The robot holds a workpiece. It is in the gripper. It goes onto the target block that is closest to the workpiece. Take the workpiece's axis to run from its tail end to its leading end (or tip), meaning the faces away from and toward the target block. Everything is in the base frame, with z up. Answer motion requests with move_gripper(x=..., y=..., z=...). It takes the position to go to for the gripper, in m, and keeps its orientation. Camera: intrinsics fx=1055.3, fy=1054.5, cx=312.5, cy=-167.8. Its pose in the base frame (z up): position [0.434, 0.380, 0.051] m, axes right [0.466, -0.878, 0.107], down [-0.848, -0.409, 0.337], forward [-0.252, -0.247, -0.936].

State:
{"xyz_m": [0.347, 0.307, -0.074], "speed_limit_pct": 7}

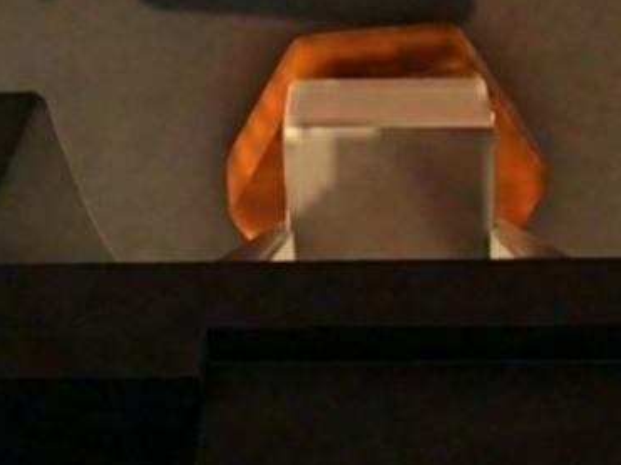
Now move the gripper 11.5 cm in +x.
move_gripper(x=0.462, y=0.307, z=-0.074)
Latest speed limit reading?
7%
